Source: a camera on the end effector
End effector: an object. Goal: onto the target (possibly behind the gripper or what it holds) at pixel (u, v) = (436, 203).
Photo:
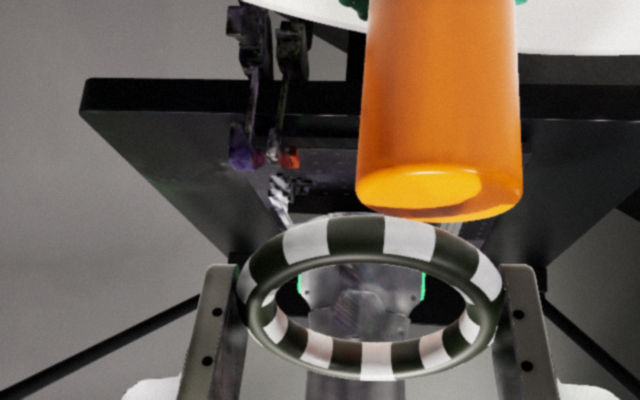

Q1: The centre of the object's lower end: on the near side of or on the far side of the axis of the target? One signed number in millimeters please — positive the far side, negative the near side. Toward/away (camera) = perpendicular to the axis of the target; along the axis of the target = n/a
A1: -4.8
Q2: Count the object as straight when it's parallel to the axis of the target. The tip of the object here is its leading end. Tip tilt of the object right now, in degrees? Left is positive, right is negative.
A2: +2.2°
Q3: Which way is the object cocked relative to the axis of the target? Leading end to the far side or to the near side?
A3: far side
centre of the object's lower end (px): [369, 290]
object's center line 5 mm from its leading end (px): [369, 309]
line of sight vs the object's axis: 57.2°
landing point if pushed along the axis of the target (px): [374, 195]
